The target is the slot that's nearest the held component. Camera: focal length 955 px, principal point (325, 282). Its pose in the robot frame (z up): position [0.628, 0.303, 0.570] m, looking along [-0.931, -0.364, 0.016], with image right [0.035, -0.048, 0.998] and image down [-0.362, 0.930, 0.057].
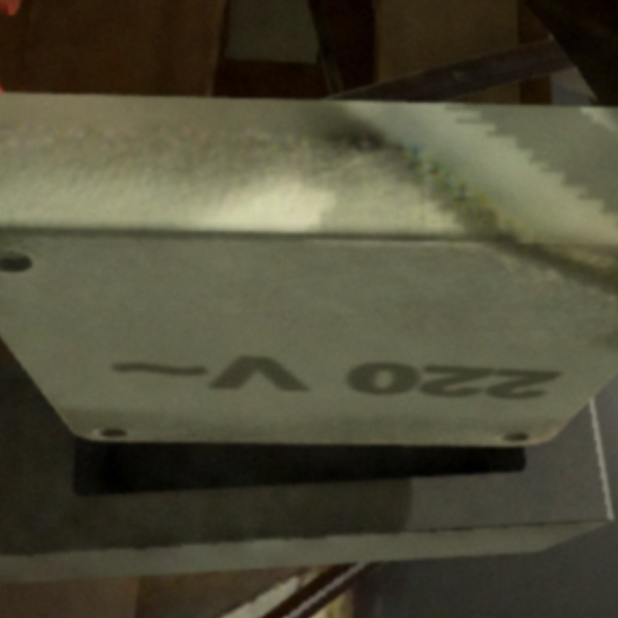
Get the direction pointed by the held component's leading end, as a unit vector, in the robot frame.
[-1.00, 0.05, 0.00]
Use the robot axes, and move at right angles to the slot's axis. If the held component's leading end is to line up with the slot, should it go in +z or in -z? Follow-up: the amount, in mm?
-z, 2.1 mm
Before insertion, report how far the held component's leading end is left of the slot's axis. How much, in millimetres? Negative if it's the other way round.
-2.2
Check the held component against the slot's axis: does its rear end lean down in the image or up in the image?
up
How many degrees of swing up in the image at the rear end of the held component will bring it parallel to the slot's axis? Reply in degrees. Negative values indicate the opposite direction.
-3
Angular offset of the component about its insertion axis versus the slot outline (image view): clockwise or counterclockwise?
clockwise
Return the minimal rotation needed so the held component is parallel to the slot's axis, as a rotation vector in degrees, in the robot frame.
[0, 0, 3]
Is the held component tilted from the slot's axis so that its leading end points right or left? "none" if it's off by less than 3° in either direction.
none
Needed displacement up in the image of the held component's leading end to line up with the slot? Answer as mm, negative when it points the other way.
-2.9
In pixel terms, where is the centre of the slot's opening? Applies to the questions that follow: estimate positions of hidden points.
(300, 435)
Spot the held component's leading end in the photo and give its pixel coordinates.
(314, 402)
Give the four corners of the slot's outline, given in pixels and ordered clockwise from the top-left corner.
(75, 399), (514, 377), (527, 471), (72, 496)
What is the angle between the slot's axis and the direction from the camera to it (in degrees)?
12°
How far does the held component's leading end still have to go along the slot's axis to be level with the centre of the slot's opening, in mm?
Can't tell exactly when looking along the axis: about 10 to 29 mm. A look from the side would settle it.
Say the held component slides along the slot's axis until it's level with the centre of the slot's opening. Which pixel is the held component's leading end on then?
(312, 420)
